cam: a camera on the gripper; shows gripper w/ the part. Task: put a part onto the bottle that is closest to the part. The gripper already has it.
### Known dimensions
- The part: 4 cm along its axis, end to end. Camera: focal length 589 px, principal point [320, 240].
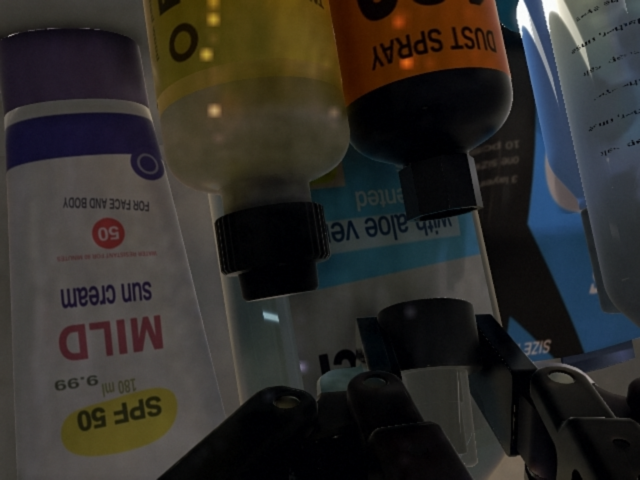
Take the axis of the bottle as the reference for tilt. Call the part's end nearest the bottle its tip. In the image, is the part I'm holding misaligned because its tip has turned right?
Yes
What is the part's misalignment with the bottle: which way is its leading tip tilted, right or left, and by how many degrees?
Right, 2.7 degrees
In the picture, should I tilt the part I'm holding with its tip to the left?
Yes
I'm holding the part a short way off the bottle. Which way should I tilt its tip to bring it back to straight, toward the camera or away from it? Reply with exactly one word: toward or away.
toward
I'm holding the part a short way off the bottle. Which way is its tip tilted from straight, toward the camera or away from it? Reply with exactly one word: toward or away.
away
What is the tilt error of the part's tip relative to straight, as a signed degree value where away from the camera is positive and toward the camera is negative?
+16.0°
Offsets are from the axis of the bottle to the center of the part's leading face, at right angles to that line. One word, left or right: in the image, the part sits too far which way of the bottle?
left
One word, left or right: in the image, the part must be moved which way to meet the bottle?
right
